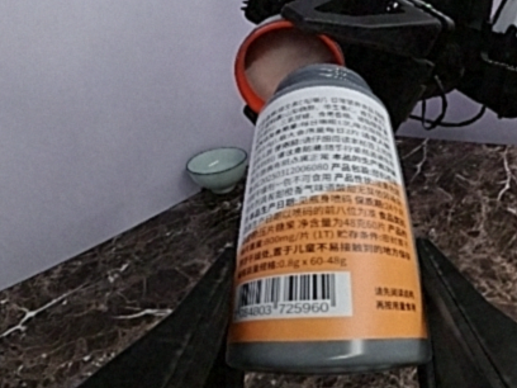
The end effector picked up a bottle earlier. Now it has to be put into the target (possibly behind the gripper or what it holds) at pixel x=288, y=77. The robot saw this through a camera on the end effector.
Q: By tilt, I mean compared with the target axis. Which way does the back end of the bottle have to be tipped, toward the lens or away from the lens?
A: Toward the lens

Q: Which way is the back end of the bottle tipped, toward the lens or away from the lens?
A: Away from the lens

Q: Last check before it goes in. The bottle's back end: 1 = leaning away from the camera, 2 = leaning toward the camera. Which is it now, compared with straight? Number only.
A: 1

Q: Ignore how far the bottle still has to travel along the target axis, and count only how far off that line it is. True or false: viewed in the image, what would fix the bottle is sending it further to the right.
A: False

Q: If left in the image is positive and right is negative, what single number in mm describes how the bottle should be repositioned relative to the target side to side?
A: +15.7 mm

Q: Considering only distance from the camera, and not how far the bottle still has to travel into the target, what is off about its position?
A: It is too far from the camera

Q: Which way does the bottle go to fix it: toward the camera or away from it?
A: Toward the camera, 5.7 mm.

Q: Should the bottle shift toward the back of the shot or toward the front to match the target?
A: Toward the front

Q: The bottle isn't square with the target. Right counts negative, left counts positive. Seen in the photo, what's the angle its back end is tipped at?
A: -2°

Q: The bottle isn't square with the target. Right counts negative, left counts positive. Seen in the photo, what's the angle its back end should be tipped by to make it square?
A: 2°
